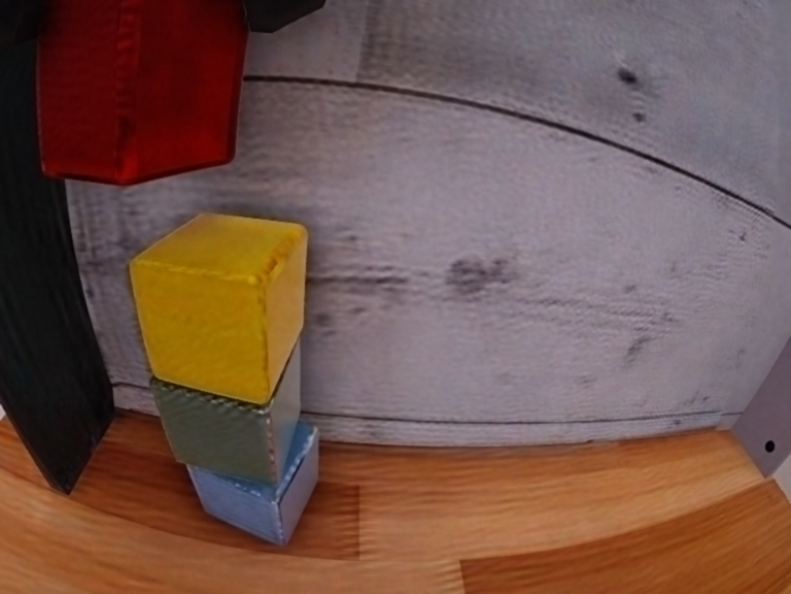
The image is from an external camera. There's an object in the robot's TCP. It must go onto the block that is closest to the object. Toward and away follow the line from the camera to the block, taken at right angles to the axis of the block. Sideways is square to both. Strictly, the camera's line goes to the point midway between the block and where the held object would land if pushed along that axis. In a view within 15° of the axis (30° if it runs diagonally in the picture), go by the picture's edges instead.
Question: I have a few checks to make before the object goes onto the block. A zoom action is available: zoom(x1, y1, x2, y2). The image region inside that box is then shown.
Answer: zoom(0, 0, 490, 490)
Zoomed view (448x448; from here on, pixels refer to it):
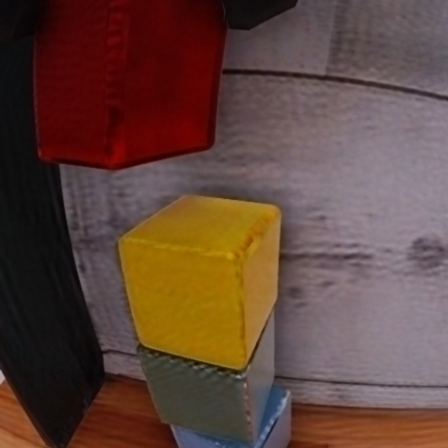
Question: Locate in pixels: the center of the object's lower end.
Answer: (131, 139)
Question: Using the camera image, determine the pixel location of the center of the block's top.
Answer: (204, 217)
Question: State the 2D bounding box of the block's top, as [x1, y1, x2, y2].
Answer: [117, 193, 281, 255]
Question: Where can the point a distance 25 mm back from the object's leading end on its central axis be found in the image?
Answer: (136, 24)
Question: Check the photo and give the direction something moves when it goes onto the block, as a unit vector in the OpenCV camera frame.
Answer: [-0.15, 0.87, 0.48]
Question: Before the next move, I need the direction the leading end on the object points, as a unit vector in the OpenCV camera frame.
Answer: [-0.21, 0.81, 0.55]
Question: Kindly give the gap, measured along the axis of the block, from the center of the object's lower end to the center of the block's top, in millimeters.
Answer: 17.3 mm
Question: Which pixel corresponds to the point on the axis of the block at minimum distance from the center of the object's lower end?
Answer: (204, 139)
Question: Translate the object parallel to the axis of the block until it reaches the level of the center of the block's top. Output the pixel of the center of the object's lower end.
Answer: (135, 213)
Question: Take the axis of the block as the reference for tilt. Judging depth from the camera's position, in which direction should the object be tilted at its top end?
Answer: Away from the camera's position
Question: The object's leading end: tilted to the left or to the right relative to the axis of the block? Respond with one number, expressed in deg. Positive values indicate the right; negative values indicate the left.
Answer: -1
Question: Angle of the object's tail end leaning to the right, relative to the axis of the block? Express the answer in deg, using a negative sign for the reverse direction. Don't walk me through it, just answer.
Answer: 1
